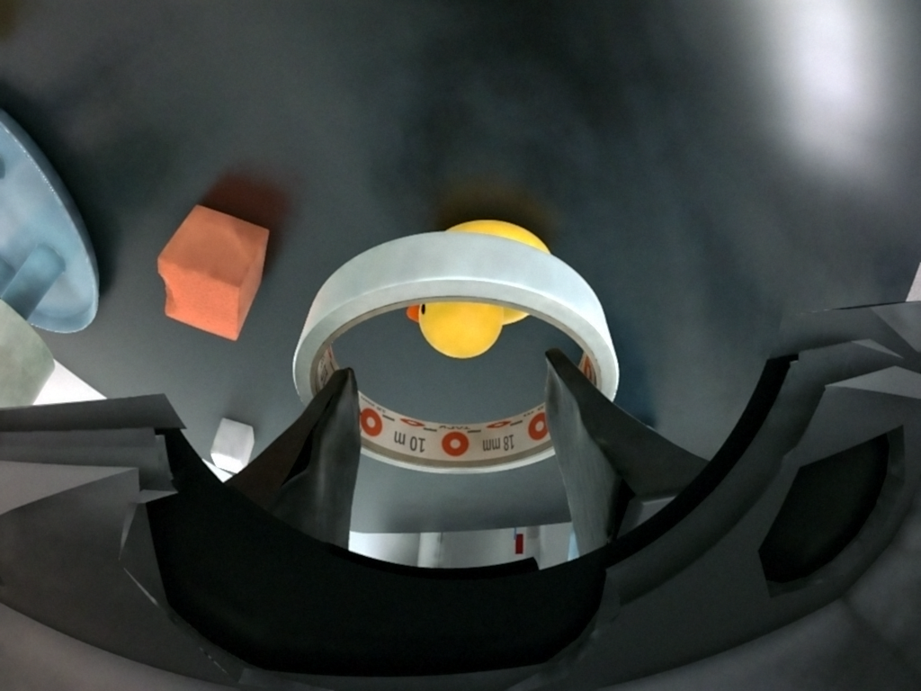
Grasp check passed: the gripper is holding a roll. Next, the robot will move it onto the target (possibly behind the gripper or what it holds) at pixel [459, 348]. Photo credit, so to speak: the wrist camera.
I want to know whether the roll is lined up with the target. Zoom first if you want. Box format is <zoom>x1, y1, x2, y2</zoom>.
<zoom>260, 100, 690, 530</zoom>
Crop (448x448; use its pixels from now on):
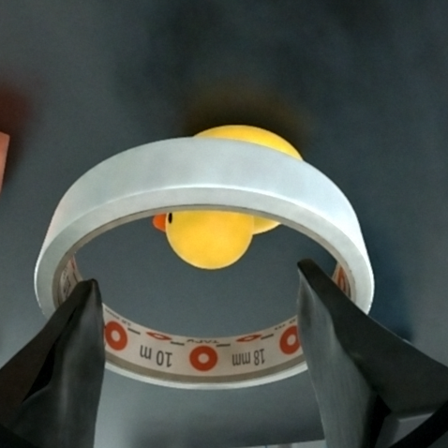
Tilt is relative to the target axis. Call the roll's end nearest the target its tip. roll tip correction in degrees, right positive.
3
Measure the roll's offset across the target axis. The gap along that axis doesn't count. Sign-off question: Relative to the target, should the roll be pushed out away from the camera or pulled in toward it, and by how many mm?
Out away from the camera, 6 mm
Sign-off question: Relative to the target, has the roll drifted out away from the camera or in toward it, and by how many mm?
In toward the camera, 6 mm
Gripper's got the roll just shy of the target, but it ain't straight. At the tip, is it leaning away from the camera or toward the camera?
Away
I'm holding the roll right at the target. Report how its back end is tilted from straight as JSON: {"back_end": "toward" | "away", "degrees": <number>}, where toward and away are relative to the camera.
{"back_end": "toward", "degrees": 5}
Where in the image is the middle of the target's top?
(207, 258)
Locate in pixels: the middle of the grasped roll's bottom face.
(205, 266)
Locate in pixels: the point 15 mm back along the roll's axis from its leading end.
(203, 309)
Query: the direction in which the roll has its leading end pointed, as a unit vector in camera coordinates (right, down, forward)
[0.02, -0.74, 0.67]
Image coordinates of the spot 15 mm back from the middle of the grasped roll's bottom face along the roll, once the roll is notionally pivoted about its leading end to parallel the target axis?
(201, 311)
